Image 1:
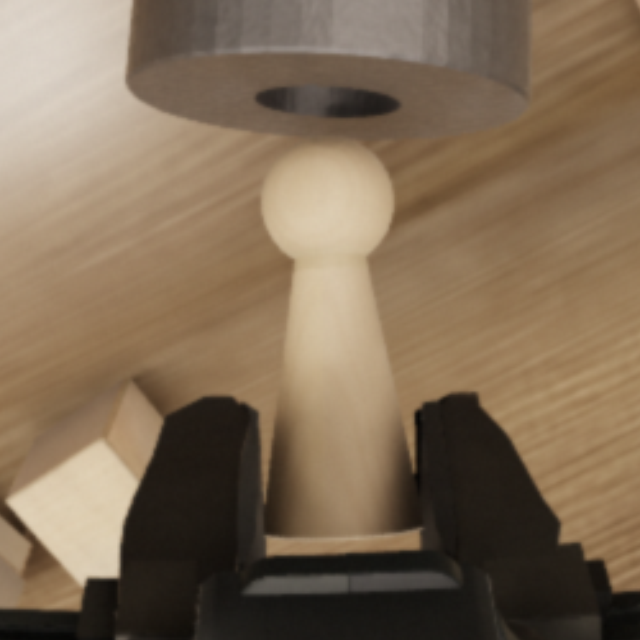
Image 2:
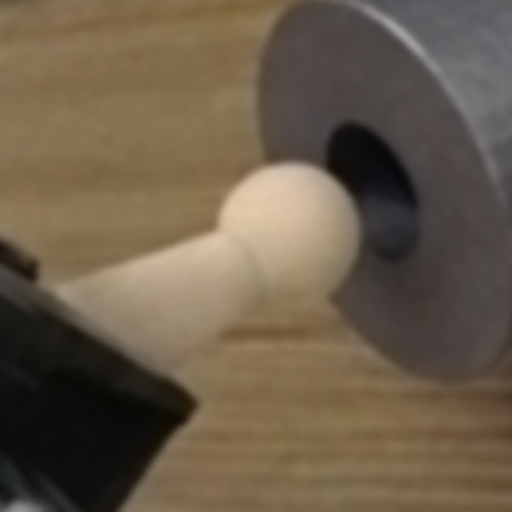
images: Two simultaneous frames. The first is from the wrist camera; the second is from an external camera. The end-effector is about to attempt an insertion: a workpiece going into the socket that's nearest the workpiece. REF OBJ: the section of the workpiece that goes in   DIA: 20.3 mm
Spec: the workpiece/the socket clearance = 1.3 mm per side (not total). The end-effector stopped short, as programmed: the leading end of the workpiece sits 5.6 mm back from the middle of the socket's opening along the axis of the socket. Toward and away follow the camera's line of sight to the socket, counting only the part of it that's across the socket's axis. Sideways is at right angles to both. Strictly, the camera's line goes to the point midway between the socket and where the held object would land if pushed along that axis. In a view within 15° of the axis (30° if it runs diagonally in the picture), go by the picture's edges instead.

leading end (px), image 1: [324, 136]
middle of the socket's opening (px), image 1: [327, 102]
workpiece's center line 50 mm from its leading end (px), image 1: [340, 462]
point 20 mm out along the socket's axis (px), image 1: [321, 230]
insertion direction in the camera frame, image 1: [0.05, -0.97, 0.23]
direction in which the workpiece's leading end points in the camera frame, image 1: [-0.05, -0.97, 0.24]
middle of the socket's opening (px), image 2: [371, 192]
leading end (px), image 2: [341, 204]
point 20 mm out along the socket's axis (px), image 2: [260, 250]
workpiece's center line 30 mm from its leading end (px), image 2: [170, 305]
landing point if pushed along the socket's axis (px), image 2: [370, 189]
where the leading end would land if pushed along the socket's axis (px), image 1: [326, 101]
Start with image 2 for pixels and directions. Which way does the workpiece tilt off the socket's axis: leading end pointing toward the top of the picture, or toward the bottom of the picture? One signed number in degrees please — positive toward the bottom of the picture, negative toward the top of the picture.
-2.9
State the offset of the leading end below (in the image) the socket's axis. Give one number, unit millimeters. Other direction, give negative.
-0.6
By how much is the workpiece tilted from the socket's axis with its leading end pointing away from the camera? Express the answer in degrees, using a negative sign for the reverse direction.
4.7
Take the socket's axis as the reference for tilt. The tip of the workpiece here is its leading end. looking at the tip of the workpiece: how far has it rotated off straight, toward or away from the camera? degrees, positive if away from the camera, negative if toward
+4.7°
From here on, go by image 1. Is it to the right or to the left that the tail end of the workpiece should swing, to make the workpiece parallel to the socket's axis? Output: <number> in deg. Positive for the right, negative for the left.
-5.5
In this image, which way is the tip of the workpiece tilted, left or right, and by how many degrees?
Left, 5.5 degrees
